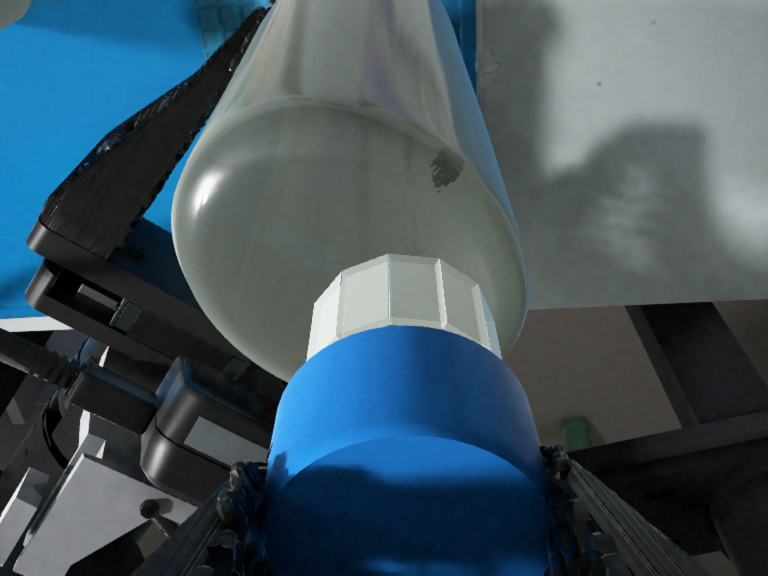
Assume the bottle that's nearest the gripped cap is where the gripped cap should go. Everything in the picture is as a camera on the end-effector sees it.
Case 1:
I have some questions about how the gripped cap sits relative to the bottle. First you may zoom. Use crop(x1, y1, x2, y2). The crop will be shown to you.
crop(260, 166, 670, 576)
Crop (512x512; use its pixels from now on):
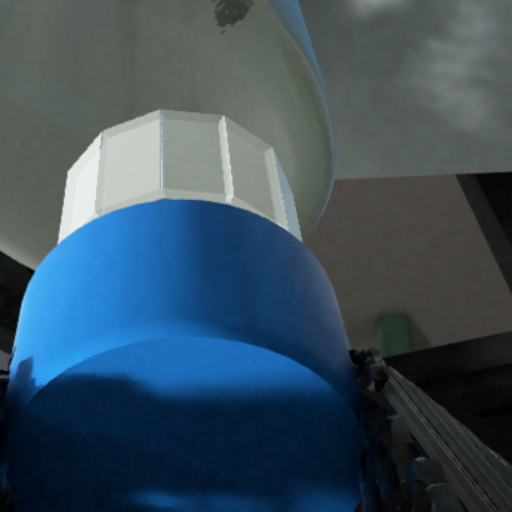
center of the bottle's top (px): (179,292)
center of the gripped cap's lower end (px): (179,334)
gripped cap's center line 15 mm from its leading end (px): (183,429)
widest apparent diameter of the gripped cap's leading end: 320 px
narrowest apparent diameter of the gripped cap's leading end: 249 px
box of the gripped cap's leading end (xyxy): [19, 200, 339, 448]
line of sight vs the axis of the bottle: 43°
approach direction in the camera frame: [0.00, -0.56, 0.83]
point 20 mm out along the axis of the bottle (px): (184,419)
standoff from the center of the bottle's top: 7.3 mm
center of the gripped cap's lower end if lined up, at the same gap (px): (181,334)
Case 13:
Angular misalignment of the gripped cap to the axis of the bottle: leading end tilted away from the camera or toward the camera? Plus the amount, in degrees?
5° away
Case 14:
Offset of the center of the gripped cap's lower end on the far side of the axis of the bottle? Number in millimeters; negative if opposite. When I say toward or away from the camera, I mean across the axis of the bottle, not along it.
0.1
